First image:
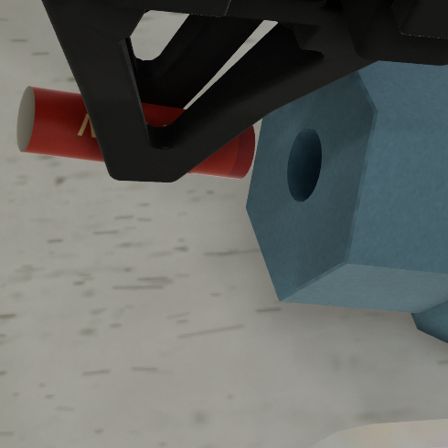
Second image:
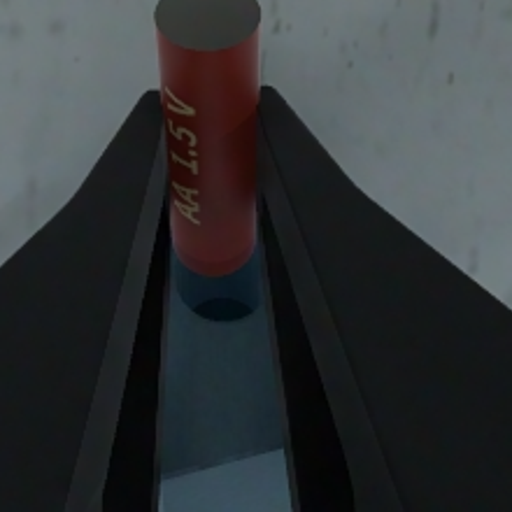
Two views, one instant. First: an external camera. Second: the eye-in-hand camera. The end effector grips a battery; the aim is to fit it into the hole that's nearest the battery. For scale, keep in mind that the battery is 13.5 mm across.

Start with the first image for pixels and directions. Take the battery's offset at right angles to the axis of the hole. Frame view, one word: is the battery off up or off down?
up
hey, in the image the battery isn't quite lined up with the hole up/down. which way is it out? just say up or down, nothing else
up
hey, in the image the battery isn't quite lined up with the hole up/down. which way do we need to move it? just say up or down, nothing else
down
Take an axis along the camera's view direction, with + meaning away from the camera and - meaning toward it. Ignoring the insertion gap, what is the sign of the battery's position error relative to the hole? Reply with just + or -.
-
